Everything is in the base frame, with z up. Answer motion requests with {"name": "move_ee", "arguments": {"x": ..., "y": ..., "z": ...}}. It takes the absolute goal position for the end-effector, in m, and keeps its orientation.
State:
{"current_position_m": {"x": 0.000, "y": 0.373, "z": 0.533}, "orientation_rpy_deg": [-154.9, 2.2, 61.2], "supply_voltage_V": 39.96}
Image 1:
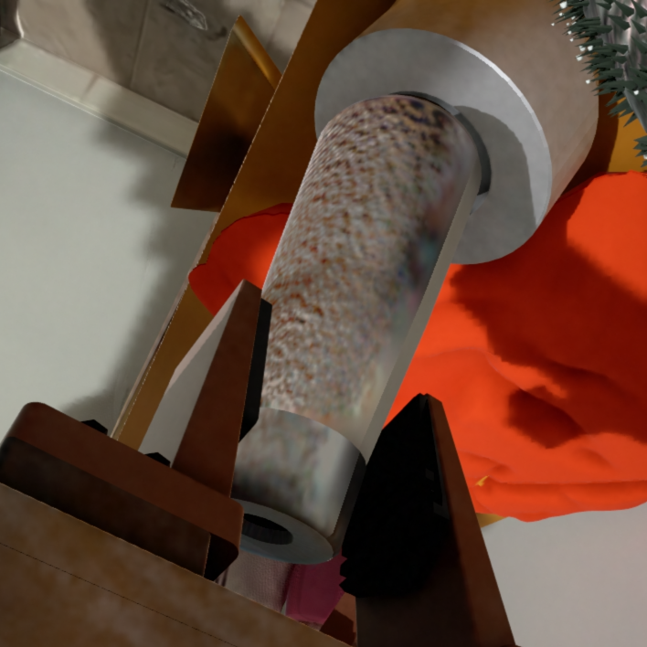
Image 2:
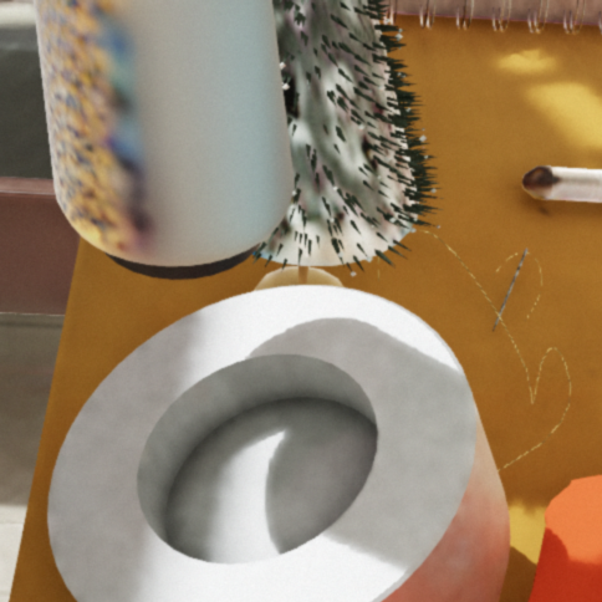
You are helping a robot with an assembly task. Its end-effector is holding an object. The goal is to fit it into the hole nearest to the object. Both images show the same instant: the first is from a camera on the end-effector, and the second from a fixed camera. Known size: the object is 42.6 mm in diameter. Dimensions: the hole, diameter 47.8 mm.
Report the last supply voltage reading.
39.96 V
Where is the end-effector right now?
{"x": 0.000, "y": 0.373, "z": 0.533}
